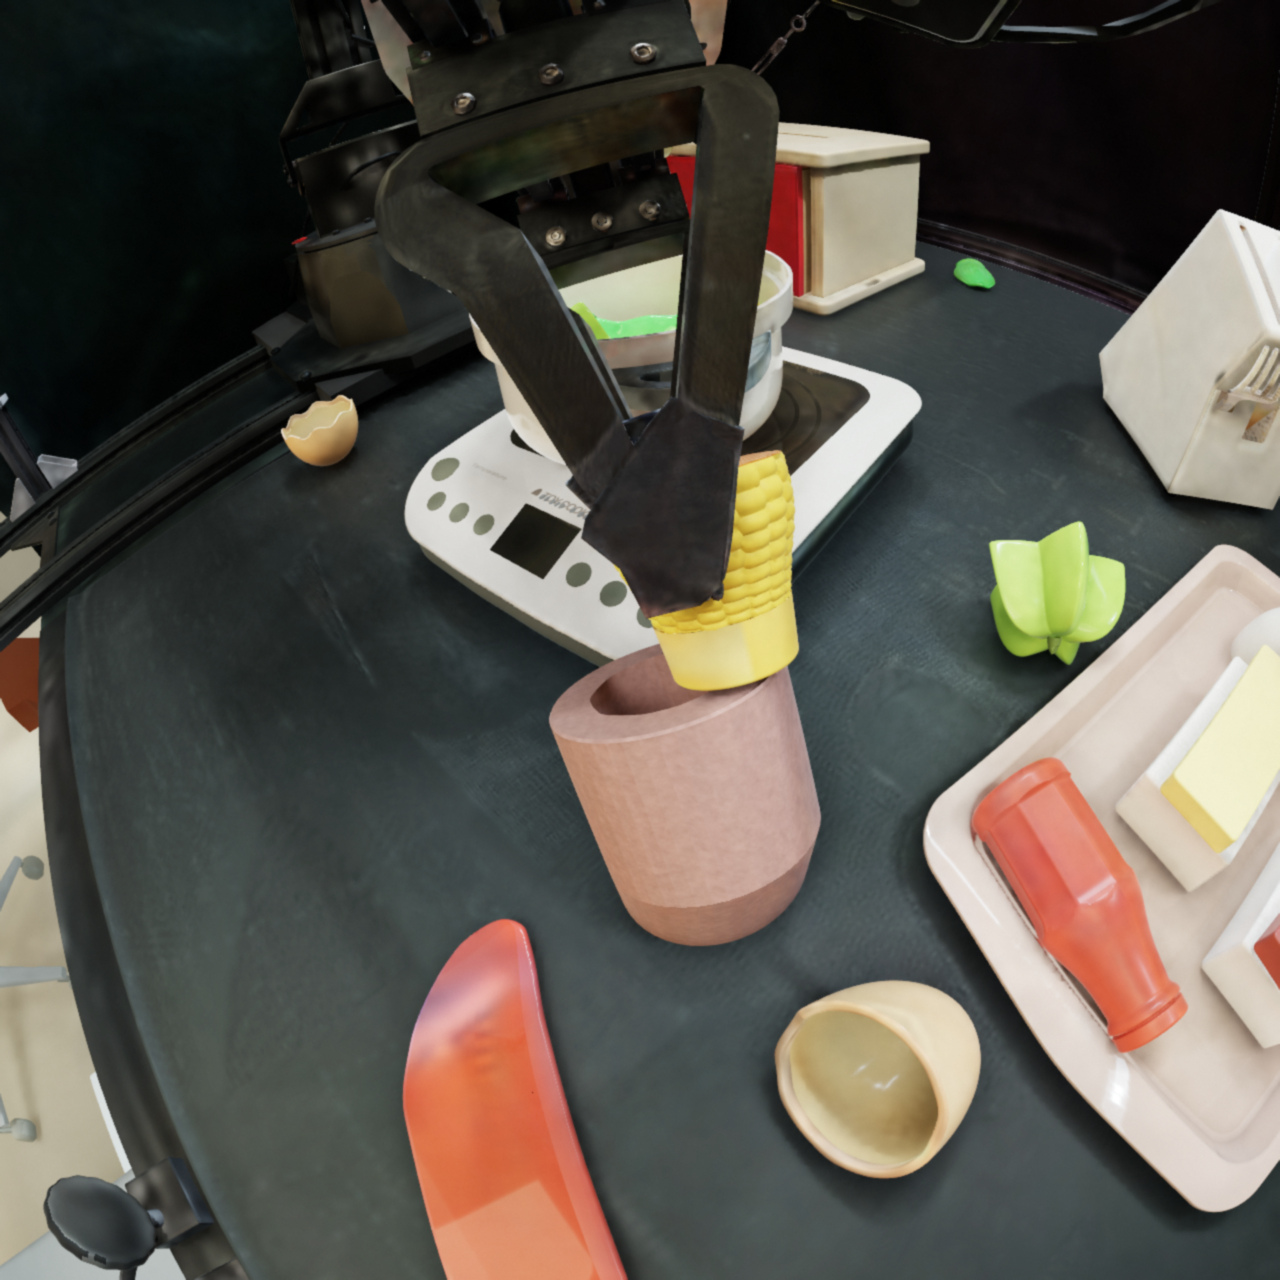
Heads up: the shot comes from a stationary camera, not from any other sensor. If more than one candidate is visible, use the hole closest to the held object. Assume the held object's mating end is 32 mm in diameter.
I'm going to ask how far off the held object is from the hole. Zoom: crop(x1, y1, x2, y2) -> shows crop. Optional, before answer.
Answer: crop(520, 410, 1010, 900)
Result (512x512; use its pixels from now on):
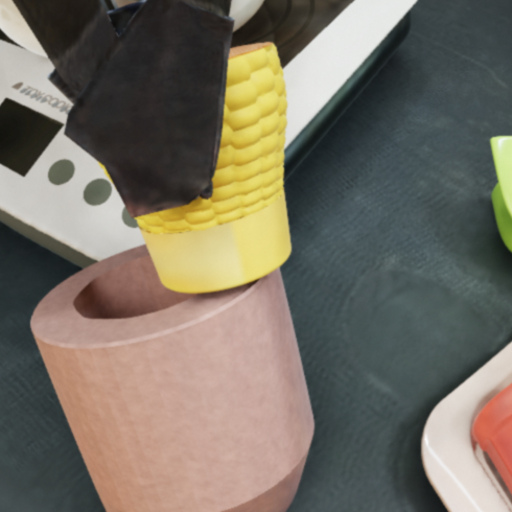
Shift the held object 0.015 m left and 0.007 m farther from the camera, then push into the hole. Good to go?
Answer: Yes. It's already straight, so go ahead.
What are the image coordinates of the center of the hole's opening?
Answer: [150, 280]
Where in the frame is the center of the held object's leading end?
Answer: [226, 265]
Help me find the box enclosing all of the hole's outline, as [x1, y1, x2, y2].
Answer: [73, 247, 227, 318]
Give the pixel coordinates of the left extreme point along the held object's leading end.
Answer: [161, 283]
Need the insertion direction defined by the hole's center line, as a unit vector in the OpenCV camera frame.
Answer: [0.29, 0.91, 0.28]
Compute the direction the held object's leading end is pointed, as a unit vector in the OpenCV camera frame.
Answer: [0.28, 0.92, 0.27]
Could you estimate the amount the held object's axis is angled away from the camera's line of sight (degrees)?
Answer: 70°
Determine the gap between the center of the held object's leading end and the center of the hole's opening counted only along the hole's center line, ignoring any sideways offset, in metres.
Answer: 0.001 m
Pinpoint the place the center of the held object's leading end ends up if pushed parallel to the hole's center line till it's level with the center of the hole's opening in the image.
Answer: [227, 270]
